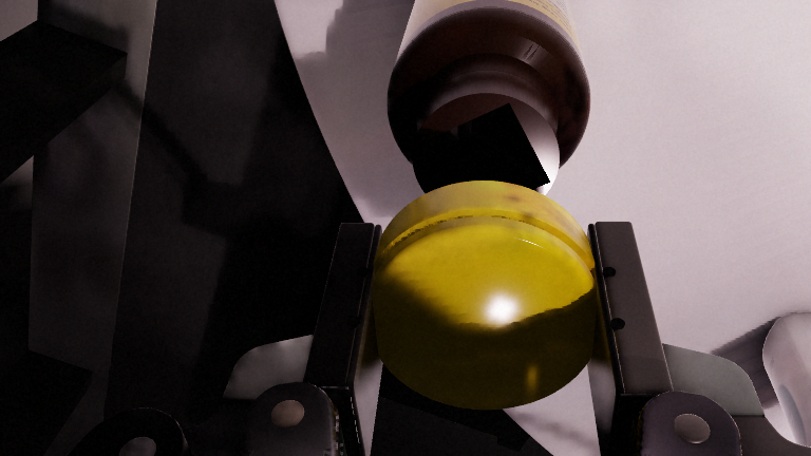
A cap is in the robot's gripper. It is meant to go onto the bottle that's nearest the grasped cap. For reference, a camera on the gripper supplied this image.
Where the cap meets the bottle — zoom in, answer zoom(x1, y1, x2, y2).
zoom(330, 66, 720, 456)
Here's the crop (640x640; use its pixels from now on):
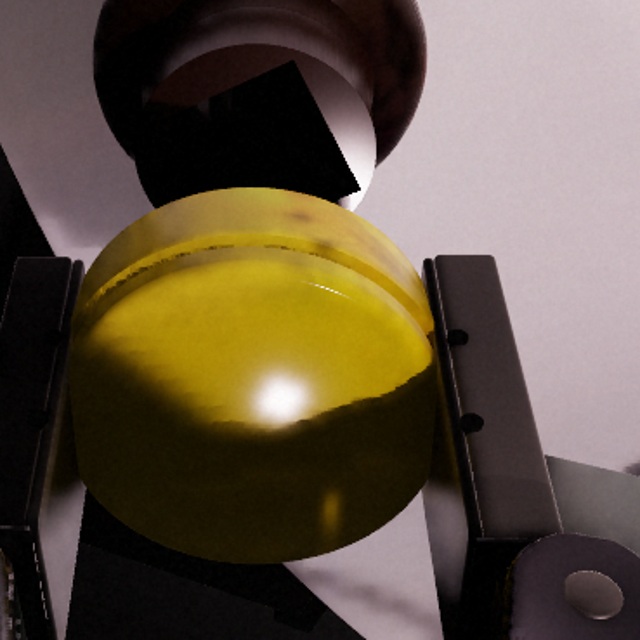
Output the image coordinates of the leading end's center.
(249, 347)
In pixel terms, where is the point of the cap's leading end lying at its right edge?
(434, 353)
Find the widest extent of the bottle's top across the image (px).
242
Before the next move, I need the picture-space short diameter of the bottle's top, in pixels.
210
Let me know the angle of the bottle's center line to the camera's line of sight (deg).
29
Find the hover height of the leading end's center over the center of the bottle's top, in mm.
34.0
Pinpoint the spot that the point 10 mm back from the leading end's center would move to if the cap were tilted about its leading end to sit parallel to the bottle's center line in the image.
(247, 407)
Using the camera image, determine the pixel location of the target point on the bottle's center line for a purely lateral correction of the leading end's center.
(247, 309)
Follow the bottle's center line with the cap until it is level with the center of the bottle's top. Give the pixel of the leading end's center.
(255, 188)
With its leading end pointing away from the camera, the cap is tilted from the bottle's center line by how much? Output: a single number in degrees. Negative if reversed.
2
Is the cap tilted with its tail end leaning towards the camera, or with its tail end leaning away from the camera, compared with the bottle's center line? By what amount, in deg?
2° towards
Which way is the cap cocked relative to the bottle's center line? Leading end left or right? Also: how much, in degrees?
1° left
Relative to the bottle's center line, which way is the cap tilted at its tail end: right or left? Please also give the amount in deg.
1° right
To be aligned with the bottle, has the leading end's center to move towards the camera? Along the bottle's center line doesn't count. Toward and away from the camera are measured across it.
Yes
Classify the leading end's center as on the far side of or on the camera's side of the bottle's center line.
Far side
